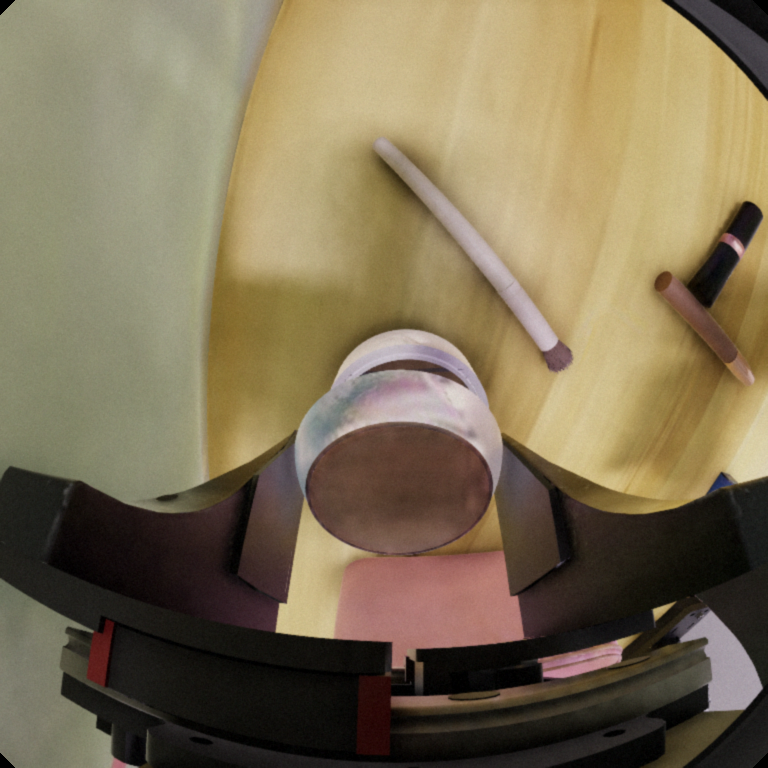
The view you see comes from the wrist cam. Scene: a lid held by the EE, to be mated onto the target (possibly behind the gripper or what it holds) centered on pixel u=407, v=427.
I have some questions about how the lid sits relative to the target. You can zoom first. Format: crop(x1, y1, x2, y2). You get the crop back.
crop(190, 300, 570, 680)
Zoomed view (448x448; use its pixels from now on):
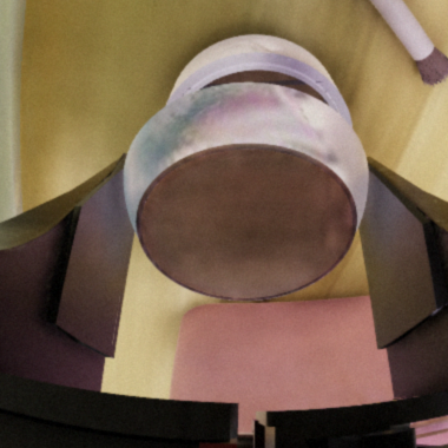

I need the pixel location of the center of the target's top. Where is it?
(256, 150)

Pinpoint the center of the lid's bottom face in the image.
(246, 195)

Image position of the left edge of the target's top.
(165, 153)

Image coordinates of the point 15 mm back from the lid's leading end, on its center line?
(246, 229)

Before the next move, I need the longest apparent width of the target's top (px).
180 px

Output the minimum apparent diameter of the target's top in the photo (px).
154 px

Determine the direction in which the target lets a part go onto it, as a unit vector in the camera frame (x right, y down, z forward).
[0.03, -0.41, 0.91]

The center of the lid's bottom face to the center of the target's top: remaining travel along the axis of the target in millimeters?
34.1 mm

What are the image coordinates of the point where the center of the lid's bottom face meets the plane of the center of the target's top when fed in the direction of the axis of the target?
(245, 139)

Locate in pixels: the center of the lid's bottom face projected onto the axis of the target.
(259, 207)

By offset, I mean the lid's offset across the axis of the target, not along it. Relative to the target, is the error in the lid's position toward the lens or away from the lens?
Toward the lens

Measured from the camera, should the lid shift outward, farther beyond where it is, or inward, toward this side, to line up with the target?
Outward

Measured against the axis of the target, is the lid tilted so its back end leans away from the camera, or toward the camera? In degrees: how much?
Away, 3°

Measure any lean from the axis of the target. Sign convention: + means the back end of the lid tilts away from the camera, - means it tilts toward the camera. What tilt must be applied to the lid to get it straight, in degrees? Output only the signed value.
-3

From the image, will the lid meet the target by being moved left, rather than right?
No

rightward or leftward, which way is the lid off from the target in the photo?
leftward

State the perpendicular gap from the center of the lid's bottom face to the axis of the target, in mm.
6.4 mm
